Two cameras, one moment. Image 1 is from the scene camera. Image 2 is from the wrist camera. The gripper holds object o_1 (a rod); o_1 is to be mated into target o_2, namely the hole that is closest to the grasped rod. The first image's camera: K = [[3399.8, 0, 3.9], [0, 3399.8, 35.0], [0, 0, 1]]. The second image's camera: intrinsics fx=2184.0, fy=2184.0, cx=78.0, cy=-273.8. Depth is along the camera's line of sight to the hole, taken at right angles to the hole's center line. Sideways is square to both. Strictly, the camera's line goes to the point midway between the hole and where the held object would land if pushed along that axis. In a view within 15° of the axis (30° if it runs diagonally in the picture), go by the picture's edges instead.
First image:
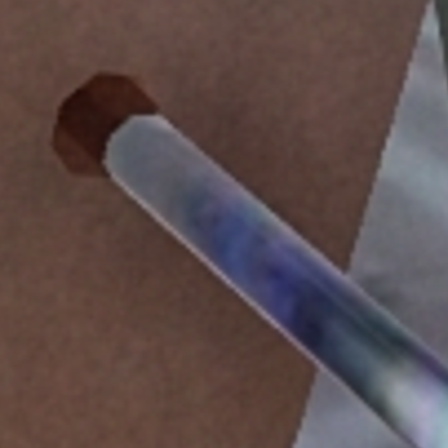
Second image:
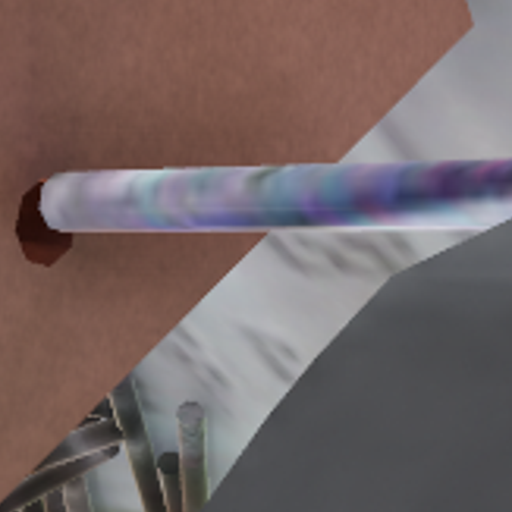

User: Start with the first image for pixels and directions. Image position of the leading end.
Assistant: (137, 148)
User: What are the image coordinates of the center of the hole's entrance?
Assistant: (104, 124)
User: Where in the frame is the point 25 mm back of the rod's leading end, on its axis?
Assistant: (379, 362)
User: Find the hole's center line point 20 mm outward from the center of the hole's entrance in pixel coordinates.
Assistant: (266, 281)
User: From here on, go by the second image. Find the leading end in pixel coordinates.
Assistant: (60, 202)
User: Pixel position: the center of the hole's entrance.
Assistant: (46, 222)
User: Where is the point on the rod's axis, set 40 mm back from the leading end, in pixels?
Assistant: (468, 194)
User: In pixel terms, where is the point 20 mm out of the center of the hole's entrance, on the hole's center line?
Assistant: (235, 246)
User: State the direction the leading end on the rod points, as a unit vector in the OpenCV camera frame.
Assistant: [-0.71, 0.16, 0.69]
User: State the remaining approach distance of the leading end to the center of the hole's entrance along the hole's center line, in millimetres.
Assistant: 1.6 mm
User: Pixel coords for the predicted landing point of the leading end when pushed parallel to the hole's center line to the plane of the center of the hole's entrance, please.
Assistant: (45, 200)
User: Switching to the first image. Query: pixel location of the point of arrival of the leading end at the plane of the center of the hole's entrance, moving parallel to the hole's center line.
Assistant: (125, 136)
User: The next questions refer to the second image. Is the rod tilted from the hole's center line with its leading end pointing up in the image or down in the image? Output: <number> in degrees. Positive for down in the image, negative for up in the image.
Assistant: 5
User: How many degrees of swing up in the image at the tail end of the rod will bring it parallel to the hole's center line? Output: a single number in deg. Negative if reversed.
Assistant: -5
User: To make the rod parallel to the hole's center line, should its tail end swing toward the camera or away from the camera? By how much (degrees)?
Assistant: away, 2°
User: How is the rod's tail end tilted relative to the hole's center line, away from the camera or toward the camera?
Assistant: toward
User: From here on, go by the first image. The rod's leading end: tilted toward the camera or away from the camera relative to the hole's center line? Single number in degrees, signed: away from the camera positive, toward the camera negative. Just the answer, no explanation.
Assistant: -5
